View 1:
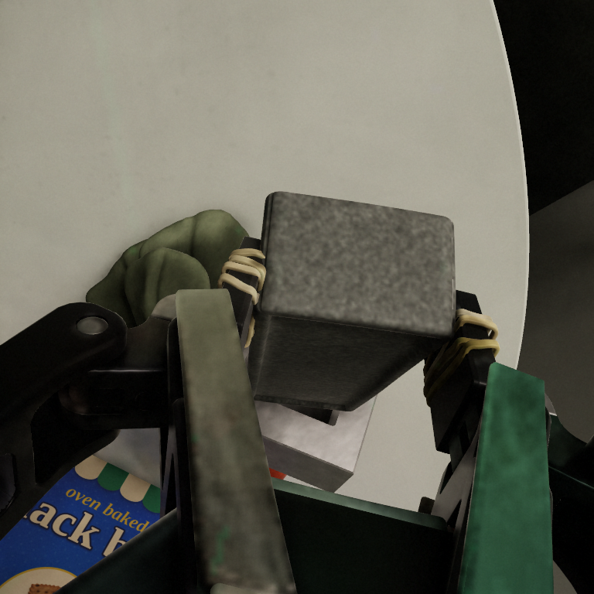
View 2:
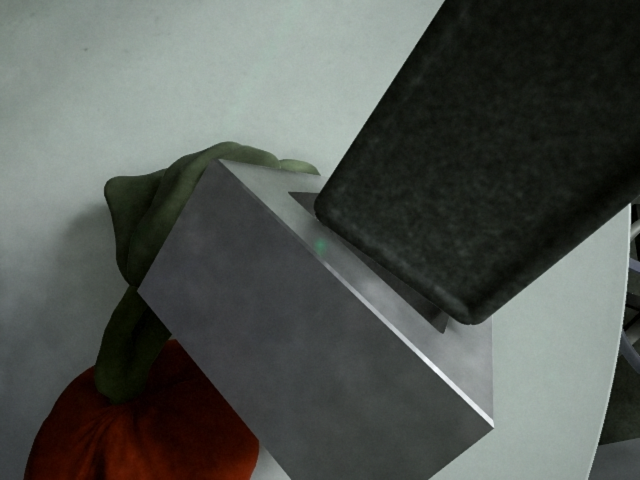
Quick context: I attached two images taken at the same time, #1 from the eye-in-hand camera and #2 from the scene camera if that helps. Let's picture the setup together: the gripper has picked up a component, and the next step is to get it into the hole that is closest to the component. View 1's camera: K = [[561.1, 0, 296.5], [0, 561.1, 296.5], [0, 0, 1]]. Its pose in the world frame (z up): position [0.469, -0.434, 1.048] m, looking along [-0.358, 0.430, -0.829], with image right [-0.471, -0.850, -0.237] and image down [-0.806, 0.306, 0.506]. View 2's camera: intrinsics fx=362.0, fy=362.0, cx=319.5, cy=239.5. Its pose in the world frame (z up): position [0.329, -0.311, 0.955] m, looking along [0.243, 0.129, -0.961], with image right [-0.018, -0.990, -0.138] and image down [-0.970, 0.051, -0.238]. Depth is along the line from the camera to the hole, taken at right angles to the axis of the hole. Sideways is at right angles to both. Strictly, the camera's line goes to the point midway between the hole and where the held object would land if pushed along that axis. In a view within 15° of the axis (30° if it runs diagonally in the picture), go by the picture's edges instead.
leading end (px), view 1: (301, 371)
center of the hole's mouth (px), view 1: (293, 371)
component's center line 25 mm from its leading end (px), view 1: (308, 358)
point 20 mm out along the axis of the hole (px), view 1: (300, 353)
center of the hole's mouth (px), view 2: (377, 249)
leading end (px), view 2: (395, 246)
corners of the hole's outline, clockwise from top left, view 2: (284, 190), (335, 193), (456, 298), (442, 335)
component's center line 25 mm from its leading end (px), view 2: (458, 173)
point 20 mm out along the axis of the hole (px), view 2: (425, 192)
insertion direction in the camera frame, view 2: [-0.57, 0.75, 0.34]
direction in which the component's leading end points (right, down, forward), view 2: [-0.50, 0.71, 0.50]
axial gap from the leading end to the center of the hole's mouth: 3.9 mm
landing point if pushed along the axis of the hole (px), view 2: (386, 257)
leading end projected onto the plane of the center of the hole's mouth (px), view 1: (300, 374)
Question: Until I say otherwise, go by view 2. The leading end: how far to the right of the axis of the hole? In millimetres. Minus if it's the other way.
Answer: +3.3
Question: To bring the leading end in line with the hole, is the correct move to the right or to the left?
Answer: left
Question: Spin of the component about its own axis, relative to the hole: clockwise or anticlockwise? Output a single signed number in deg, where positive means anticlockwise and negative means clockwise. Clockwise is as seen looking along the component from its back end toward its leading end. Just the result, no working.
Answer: +15
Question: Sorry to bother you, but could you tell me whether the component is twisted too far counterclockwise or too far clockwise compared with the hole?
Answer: Counterclockwise
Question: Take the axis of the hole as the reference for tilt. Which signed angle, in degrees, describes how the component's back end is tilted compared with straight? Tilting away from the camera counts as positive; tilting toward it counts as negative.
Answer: -10°
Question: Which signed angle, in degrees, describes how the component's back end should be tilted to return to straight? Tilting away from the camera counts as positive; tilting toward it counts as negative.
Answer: +10°
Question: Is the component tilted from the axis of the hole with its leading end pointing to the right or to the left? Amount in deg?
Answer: 0°
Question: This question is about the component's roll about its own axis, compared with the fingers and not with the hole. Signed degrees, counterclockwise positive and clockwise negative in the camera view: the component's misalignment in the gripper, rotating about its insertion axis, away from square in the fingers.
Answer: 7°
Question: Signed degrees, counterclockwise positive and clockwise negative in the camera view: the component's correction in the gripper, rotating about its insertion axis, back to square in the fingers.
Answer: -7°
